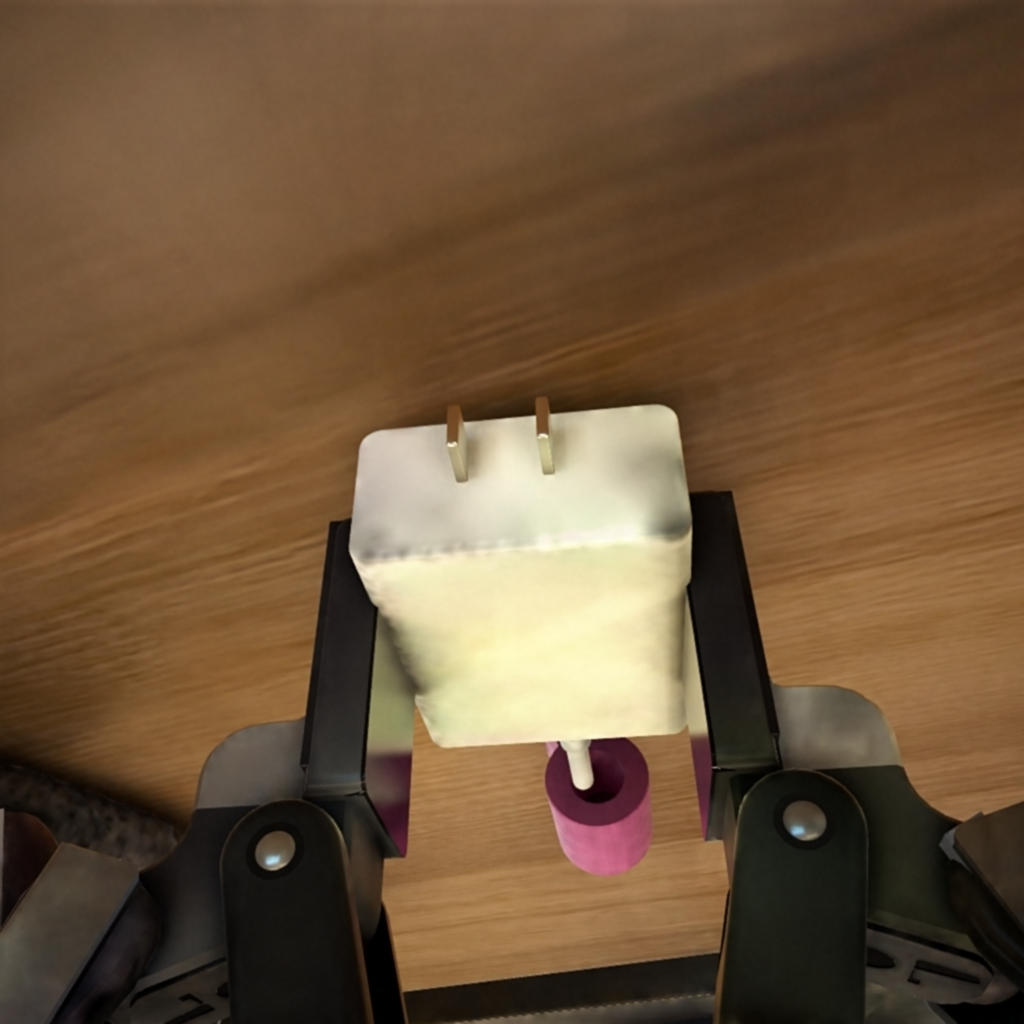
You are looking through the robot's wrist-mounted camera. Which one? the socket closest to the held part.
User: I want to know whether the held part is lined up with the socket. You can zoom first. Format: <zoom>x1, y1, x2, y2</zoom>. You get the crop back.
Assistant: <zoom>500, 670, 670, 840</zoom>
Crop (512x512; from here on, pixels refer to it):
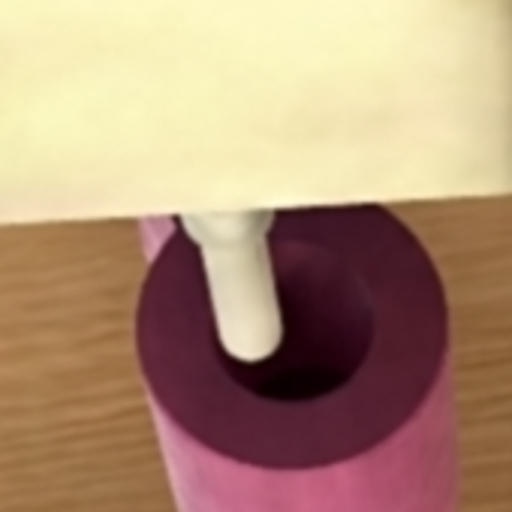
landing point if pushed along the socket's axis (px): [257, 362]
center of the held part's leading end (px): [250, 330]
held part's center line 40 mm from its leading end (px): [191, 7]

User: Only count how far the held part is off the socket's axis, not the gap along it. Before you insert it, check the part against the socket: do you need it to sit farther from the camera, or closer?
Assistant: Farther

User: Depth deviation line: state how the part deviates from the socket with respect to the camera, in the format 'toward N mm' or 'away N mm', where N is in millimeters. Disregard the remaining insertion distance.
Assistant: toward 2.3 mm
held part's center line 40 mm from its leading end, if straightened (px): [187, 4]
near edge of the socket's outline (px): [305, 400]
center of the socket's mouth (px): [290, 320]

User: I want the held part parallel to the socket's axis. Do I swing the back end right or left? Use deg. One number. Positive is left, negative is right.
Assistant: 0.3

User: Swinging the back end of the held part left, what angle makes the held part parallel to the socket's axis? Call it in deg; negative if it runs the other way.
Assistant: 0.3
